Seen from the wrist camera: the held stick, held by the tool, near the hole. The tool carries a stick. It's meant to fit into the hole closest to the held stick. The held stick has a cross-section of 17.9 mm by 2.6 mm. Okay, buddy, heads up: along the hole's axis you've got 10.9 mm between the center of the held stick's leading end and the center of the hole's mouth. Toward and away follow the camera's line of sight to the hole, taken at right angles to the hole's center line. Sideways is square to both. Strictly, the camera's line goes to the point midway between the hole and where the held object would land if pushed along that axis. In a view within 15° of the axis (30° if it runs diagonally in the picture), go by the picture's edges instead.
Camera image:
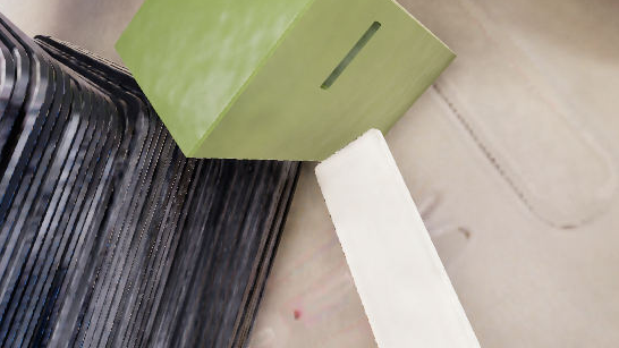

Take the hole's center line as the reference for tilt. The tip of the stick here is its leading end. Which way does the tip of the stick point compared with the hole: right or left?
Right
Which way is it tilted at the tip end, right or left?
right
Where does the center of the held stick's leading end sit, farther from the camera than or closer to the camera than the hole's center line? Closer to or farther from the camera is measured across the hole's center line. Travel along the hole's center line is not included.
Farther
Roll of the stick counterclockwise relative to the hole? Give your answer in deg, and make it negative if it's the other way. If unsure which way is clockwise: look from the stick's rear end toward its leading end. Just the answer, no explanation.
0
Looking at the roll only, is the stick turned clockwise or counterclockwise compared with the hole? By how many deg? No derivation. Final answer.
0°
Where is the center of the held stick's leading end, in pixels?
[345, 148]
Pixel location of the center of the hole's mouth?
[350, 56]
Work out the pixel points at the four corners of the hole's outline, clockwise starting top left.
[375, 20], [382, 24], [327, 90], [319, 87]
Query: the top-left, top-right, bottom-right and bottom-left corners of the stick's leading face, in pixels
[311, 167], [374, 125], [380, 127], [318, 168]
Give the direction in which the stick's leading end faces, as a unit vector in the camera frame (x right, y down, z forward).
[-0.36, -0.80, 0.47]
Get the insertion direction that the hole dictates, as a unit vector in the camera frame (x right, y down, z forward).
[-0.62, -0.66, 0.41]
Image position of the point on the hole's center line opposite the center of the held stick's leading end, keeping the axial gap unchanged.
[383, 90]
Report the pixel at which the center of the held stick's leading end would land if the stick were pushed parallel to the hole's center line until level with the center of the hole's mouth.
[316, 114]
